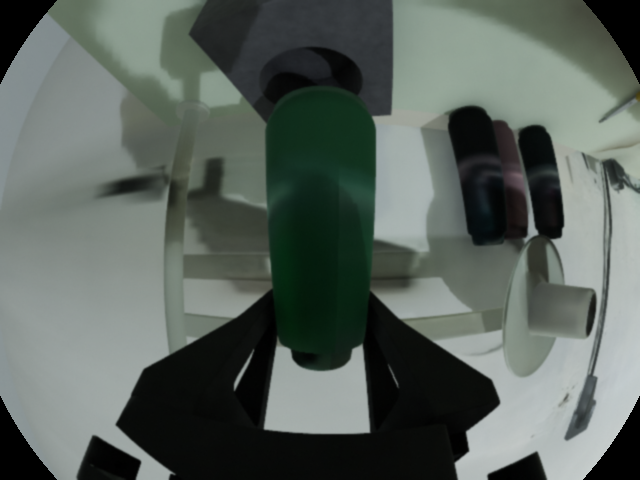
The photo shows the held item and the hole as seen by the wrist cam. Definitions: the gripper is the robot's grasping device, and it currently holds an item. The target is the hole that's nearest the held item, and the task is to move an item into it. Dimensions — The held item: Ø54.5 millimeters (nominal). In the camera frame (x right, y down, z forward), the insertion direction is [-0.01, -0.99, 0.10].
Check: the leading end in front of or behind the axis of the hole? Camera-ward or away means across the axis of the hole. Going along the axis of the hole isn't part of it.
behind
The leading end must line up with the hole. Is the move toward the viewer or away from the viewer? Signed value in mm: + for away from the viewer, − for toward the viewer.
-3
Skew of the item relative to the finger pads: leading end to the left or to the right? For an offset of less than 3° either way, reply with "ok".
ok
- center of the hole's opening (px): (310, 84)
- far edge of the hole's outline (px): (311, 112)
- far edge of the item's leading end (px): (319, 137)
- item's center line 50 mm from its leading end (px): (321, 208)
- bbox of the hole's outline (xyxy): [258, 46, 363, 112]
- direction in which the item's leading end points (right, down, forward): [0.00, -1.00, 0.09]
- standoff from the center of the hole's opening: 19 mm
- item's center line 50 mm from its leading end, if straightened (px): (321, 208)
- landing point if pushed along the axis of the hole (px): (320, 88)
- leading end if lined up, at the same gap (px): (310, 112)
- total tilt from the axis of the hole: 1°
